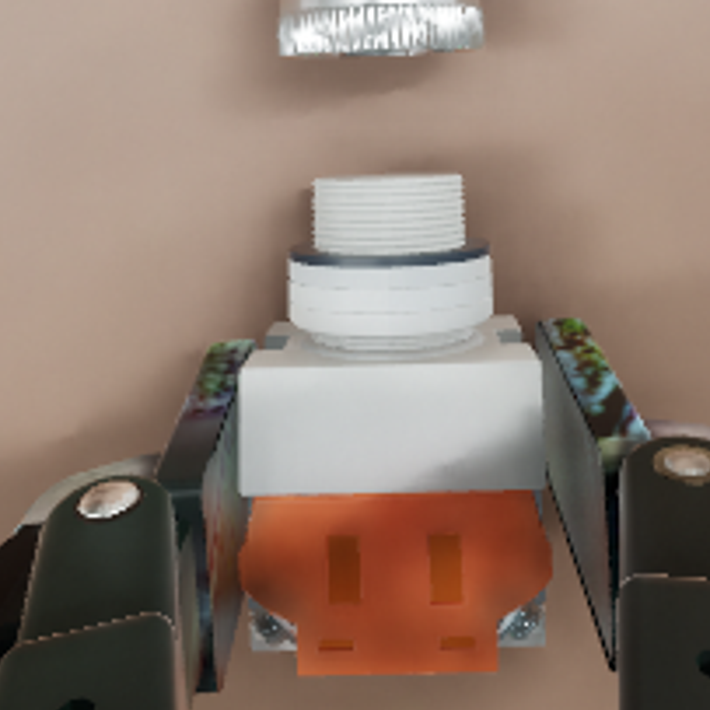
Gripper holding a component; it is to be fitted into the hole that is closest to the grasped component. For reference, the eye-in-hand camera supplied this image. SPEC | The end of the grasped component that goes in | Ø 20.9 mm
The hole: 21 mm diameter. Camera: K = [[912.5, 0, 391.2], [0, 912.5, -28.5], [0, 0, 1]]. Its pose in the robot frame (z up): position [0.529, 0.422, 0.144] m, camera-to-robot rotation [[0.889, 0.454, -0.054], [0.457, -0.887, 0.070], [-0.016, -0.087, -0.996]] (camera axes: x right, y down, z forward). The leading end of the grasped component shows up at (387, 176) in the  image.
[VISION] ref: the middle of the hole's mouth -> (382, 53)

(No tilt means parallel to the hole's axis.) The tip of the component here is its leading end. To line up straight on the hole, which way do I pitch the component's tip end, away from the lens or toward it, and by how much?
Toward the lens, 4°

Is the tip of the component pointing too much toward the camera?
No

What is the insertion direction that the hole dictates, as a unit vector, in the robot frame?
[-0.49, 0.87, -0.02]

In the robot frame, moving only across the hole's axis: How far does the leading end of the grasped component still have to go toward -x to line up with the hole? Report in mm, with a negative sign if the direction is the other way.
0.0

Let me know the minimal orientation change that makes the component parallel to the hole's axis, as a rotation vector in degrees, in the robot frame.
[4, 2, 1]
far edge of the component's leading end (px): (387, 174)
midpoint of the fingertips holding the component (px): (393, 393)
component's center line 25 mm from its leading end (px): (392, 366)
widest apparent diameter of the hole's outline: 151 px
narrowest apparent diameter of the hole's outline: 3 px
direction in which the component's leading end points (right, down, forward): [-0.03, -0.98, 0.18]
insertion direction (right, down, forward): [-0.04, -0.99, 0.11]
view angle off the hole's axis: 89°
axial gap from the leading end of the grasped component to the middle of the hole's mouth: 17.2 mm
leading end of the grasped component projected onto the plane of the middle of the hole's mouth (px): (382, 53)
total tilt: 4°
